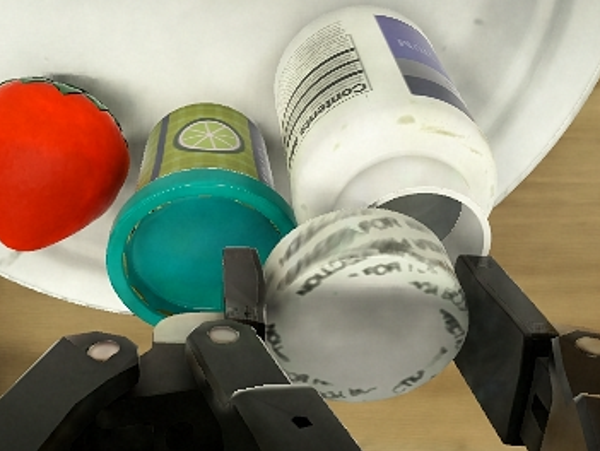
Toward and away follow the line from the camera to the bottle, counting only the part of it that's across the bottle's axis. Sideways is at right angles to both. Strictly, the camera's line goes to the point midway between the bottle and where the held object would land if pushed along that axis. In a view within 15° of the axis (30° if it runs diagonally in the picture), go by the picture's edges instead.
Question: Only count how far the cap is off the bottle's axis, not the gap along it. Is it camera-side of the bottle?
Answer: No.
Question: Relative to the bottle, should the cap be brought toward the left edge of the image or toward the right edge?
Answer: It should be brought toward the right edge.
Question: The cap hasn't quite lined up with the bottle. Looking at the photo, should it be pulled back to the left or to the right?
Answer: It should be pulled back to the right.
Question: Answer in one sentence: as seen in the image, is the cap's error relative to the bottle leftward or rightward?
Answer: Its error is leftward.
